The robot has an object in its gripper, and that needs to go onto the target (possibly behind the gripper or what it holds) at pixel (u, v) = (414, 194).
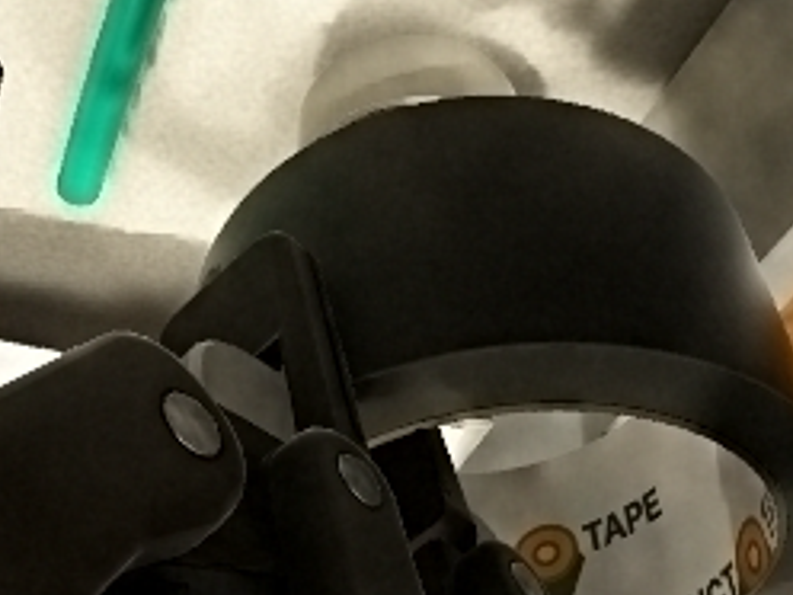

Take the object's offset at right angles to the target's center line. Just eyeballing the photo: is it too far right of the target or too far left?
It's too far right.
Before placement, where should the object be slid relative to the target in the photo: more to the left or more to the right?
It should be slid more to the left.
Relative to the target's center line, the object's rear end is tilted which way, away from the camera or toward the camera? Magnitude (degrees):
toward, 4°
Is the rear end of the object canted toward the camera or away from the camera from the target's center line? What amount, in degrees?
toward, 4°
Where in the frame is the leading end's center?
(478, 336)
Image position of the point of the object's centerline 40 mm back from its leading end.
(502, 536)
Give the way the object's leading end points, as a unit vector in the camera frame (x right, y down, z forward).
[-0.15, -0.75, 0.64]
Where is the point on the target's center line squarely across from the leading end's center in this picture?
(428, 352)
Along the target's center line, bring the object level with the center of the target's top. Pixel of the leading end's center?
(457, 179)
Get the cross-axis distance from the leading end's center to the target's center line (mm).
9.2 mm
